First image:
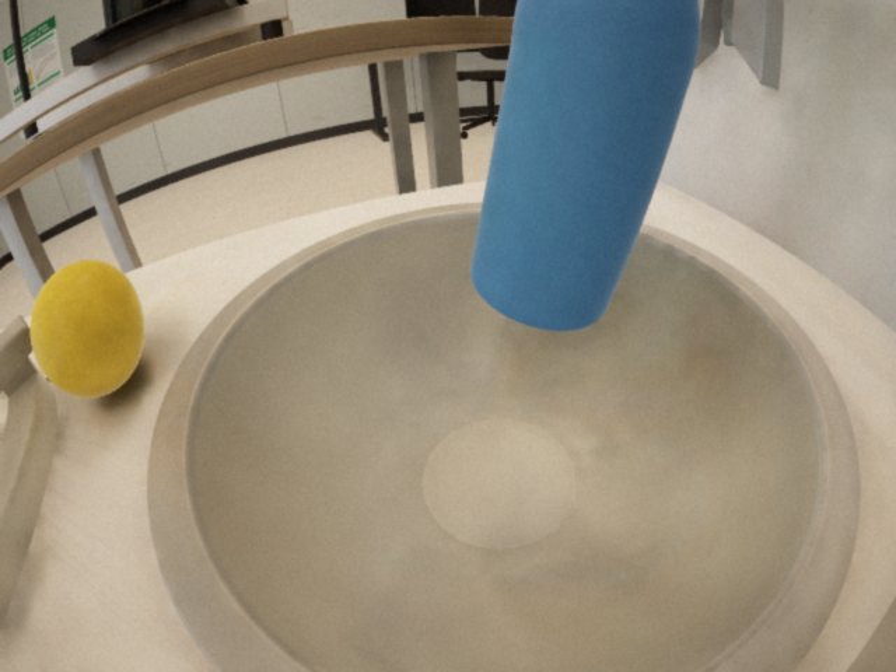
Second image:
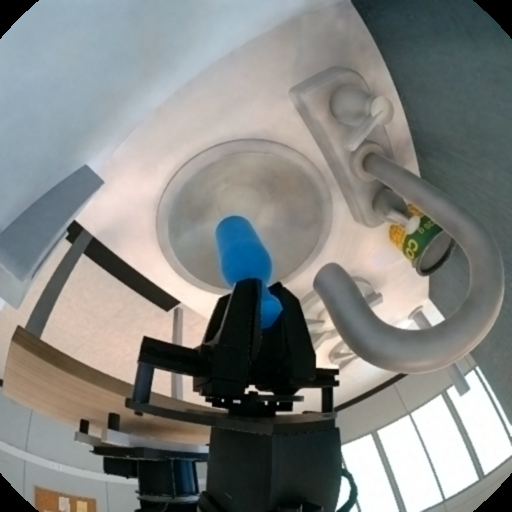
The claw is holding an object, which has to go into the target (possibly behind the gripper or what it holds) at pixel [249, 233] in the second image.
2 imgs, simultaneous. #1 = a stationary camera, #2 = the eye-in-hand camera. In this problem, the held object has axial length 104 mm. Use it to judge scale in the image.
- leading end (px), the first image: [539, 285]
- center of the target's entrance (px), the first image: [515, 332]
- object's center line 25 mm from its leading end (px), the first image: [569, 184]
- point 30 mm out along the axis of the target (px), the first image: [519, 192]
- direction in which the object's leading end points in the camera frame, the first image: [-0.11, 0.71, 0.69]
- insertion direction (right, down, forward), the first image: [0.07, 0.77, 0.63]
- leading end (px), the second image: [234, 233]
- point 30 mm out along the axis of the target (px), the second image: [255, 253]
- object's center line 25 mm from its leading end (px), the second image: [238, 245]
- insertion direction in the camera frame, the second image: [-0.18, -0.60, 0.78]
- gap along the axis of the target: 3.8 mm
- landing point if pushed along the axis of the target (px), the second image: [233, 231]
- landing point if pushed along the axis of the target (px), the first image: [538, 298]
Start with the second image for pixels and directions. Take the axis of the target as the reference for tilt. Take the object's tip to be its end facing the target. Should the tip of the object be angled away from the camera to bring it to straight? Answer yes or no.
no
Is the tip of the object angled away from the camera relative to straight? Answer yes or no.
yes
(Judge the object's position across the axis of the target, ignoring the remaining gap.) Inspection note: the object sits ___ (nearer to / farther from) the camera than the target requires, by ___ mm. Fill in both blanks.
Nearer to, 5.8 mm
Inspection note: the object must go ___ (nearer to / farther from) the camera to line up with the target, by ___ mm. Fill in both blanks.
Farther from, 5.8 mm
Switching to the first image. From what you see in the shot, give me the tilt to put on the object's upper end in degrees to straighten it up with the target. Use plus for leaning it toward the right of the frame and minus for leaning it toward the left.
-11°
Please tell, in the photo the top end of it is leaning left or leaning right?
right
